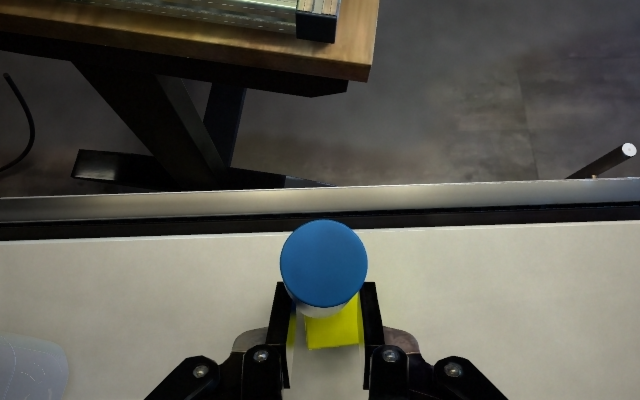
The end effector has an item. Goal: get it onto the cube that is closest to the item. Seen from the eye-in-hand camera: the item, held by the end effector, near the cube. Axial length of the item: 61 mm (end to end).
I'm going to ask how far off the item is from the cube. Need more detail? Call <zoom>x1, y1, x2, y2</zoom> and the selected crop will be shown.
<zoom>240, 180, 460, 400</zoom>
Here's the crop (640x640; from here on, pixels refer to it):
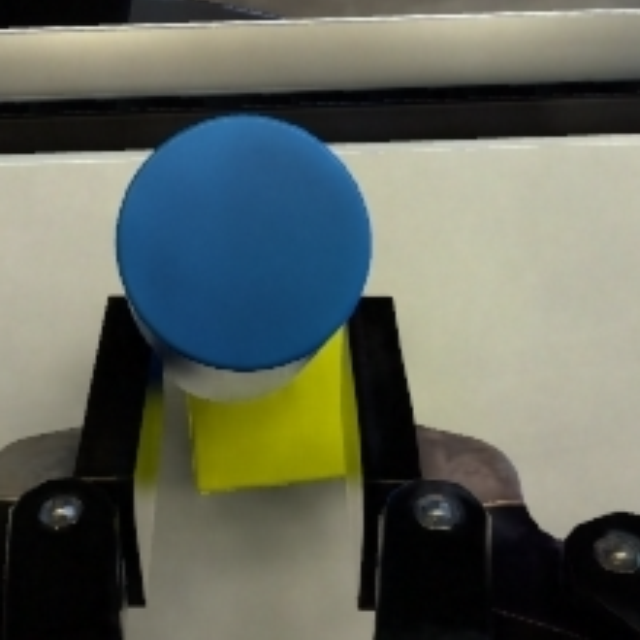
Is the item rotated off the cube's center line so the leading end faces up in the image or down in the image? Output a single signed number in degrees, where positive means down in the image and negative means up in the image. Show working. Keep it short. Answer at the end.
Leading end at (231, 306)
50 mm back along its center line: (245, 256)
If it were straight, that would be at (246, 266)
The difference has a component of 9.9 px up in the image
At about 8.09 px/mm, that's 9.9 / 8.09 = 1.2 mm
Its back end leans asin(1.2 / 50) = 1° that way, so its leading end points down in the image
So: 1
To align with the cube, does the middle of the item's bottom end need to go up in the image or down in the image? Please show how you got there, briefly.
Leading end at (231, 306), cube at (275, 393)
Gap along the axis ≈ 3.0 mm
Pushed straight on, it lands at (230, 308)
Its miss has a component of 84.9 px up in the image
Scale that way ≈ 6.32 px/mm
Offset = 84.9 / 6.32 = 13.4 mm
So: Down
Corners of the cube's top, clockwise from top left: (179, 313), (351, 295), (374, 475), (196, 495)
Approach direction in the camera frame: [-0.04, 0.28, 0.96]
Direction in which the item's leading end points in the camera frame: [-0.04, 0.31, 0.95]
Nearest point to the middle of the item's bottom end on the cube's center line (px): (277, 392)
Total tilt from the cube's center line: 1°
